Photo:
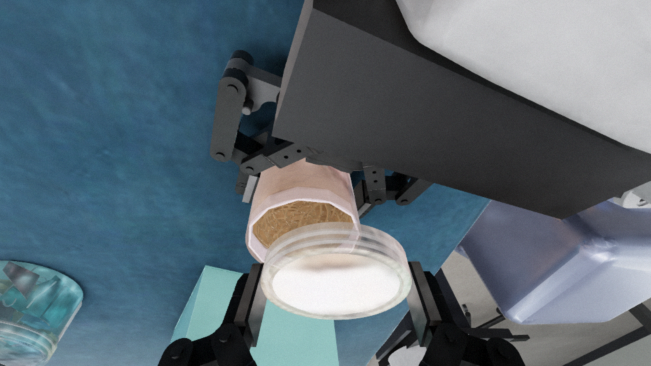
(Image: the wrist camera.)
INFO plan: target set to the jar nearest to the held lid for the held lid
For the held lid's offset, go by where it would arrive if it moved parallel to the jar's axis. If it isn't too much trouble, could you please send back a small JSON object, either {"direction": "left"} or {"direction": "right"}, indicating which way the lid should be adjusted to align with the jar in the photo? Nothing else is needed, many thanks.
{"direction": "left"}

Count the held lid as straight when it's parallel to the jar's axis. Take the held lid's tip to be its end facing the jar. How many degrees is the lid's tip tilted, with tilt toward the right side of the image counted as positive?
6.1°

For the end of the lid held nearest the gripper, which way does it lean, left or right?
left

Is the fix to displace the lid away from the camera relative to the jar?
Yes

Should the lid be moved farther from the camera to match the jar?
Yes

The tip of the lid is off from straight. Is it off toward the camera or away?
toward
